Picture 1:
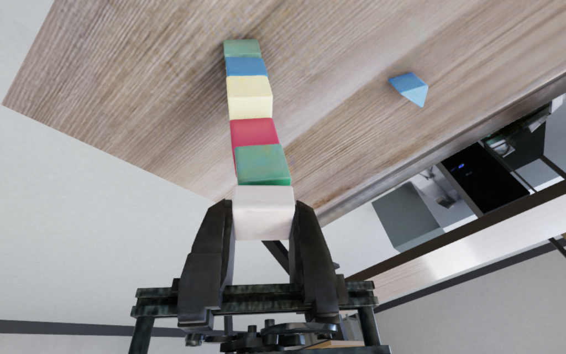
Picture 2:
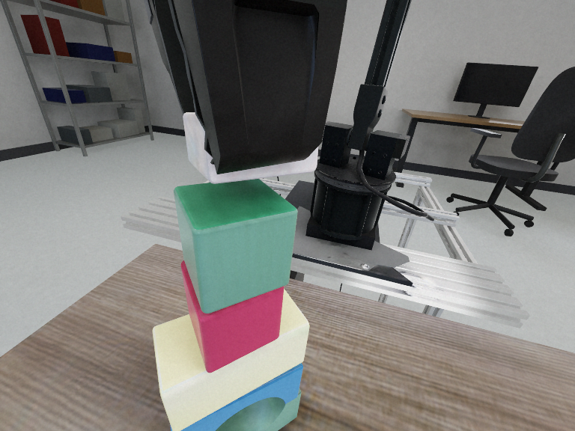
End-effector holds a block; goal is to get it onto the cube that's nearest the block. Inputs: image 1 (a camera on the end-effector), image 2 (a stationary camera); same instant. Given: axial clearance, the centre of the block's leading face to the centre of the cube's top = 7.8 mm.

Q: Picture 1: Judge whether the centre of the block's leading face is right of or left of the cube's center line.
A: left

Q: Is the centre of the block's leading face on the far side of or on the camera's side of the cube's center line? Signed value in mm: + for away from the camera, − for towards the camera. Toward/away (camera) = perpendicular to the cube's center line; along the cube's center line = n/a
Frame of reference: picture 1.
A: -6.4

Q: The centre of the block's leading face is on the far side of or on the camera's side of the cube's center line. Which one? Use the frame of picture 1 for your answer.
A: camera's side

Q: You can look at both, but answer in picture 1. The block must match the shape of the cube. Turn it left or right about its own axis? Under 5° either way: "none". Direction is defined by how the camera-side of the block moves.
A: none

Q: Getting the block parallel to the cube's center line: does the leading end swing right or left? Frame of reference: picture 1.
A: left

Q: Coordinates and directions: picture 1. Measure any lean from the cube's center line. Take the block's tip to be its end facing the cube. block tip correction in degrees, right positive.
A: -6
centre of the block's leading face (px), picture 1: [262, 202]
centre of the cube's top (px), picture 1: [265, 197]
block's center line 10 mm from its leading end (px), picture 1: [262, 217]
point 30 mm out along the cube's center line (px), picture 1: [272, 244]
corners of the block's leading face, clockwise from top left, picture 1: [233, 183], [292, 184], [286, 217], [236, 217]
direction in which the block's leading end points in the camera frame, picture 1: [-0.06, -0.74, 0.66]
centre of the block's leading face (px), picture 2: [249, 167]
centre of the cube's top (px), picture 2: [233, 196]
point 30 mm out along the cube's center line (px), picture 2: [229, 84]
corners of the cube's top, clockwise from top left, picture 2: [171, 185], [258, 175], [301, 209], [192, 231]
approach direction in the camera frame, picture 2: [-0.08, 0.88, 0.48]
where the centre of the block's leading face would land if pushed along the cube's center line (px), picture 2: [249, 191]
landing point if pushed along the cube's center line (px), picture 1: [260, 191]
